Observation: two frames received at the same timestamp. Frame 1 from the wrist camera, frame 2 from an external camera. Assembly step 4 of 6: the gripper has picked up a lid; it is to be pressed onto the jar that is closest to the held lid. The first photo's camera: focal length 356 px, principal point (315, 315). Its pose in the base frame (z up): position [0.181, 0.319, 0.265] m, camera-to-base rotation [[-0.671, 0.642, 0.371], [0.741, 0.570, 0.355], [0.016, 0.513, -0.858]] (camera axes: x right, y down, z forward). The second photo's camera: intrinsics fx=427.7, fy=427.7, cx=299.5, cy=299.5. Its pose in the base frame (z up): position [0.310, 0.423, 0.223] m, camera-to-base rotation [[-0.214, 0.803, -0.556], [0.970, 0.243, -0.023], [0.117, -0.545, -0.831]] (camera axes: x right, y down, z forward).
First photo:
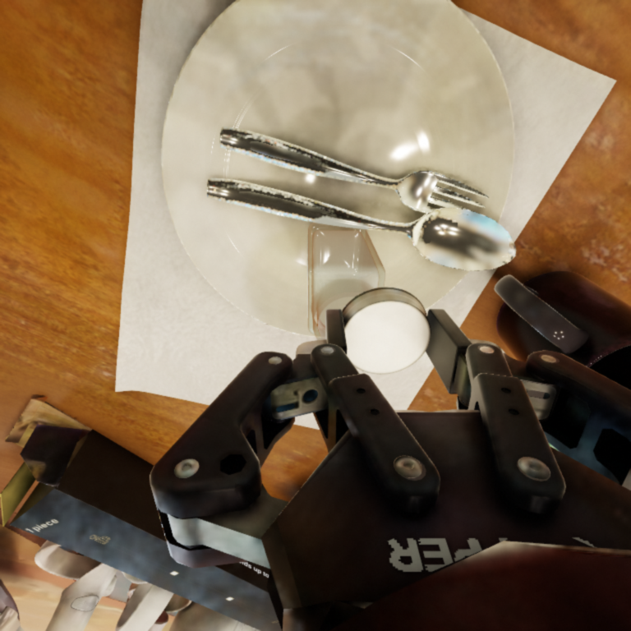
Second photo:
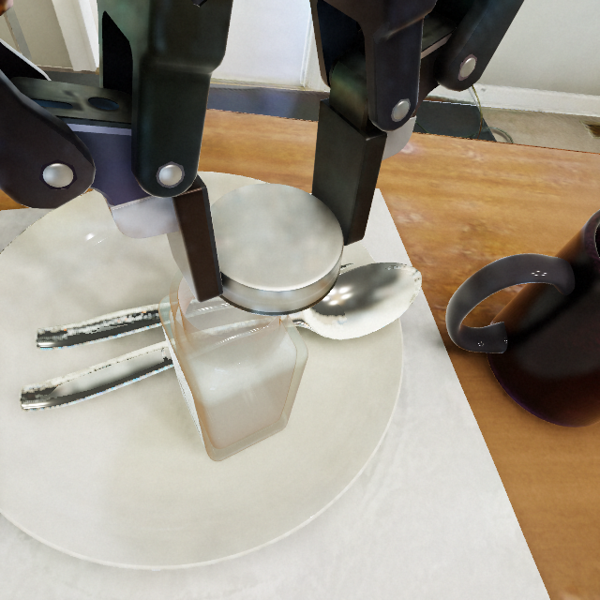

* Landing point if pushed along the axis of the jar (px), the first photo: (379, 319)
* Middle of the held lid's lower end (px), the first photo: (381, 326)
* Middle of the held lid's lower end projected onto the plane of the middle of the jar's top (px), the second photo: (269, 268)
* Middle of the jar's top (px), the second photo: (231, 291)
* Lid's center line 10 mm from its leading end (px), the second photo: (273, 235)
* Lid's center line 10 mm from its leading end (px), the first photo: (385, 338)
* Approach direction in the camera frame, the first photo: [-0.02, -0.51, 0.86]
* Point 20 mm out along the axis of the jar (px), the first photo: (353, 348)
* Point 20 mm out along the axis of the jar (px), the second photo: (230, 249)
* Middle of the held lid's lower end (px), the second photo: (271, 256)
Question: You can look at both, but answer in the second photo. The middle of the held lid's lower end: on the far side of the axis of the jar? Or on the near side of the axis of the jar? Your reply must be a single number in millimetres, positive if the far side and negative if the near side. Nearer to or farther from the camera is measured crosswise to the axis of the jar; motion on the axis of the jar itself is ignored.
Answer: 9.4
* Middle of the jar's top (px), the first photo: (349, 324)
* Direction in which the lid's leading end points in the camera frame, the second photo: [-0.12, 0.54, 0.83]
